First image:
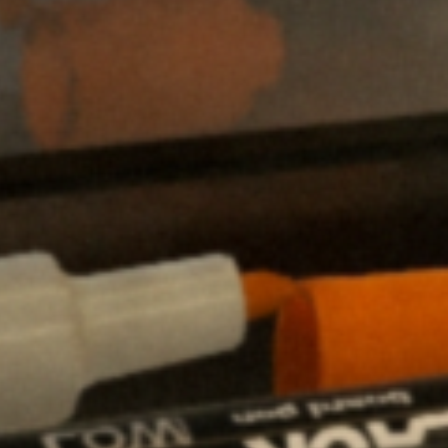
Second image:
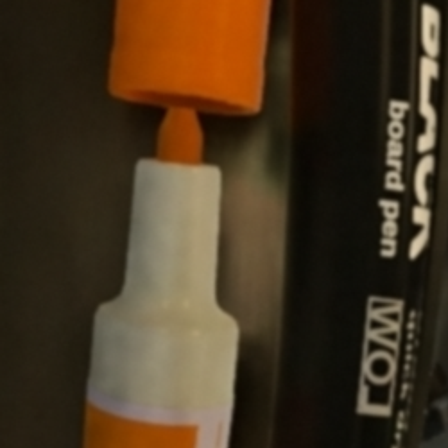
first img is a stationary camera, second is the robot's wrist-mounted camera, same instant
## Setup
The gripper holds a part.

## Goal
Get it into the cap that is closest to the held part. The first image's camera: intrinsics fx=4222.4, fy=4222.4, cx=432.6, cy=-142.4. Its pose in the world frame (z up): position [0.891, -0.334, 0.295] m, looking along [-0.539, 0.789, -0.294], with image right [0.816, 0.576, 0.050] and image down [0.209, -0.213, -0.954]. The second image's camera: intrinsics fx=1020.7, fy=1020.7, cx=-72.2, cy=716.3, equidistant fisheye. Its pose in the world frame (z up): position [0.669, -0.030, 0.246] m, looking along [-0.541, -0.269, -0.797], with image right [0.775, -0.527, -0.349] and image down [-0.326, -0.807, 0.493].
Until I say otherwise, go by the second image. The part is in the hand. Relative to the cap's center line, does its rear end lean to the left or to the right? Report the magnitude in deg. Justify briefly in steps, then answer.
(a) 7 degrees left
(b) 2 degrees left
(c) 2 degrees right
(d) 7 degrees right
Leading end at (181, 107)
30 mm back along its center line: (164, 362)
If it were straight, that would be at (153, 366)
The difference has a component of 10.8 px to the right
At about 8.67 px/mm, that's 10.8 / 8.67 = 1.2 mm
Its rear end leans asin(1.2 / 30) = 2° that way, so its leading end points to the left
Final answer: c

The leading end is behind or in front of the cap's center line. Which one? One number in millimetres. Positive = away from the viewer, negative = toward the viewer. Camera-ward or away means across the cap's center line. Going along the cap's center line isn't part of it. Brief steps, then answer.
The second image: leading end at (181, 107), cap at (183, 101)
The first image: leading end at (293, 288), cap at (298, 368)
Let g be the gap along the axis, d the offset away from the second image's camera, and s the offset to the right in the second image
s ≈ -0.1 mm
In the second image it looks 0.7 mm out along the axis: 0.99 g + 0.11 d = 0.7
In the first image it looks -8.0 mm across the axis (down is positive): 0.85 d + 0.52 s = -8.0
Solving: g = 1.7 mm, d = -9.4 mm
Final answer: -9.4

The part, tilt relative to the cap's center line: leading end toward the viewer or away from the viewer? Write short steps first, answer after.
Leading end at (181, 107)
30 mm back along its center line: (164, 362)
If it were straight, that would be at (153, 366)
The difference has a component of 3.9 px away from the viewer
At about 1.22 px/mm, that's 3.9 / 1.22 = 3.2 mm
Its rear end leans asin(3.2 / 30) = 6° that way, so its leading end points toward the viewer
Final answer: Toward
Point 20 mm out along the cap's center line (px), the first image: (107, 374)
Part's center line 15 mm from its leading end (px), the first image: (149, 308)
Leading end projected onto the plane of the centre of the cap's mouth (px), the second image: (183, 92)
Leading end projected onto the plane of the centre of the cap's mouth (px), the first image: (310, 288)

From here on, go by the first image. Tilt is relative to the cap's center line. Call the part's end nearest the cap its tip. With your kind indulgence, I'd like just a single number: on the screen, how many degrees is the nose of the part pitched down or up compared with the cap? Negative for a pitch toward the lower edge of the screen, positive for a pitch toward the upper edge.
+6°

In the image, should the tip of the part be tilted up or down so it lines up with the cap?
down

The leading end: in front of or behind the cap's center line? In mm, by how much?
4.7 mm in front

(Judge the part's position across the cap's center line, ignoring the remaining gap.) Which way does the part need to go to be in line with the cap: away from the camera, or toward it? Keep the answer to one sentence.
It needs to go away from the camera.
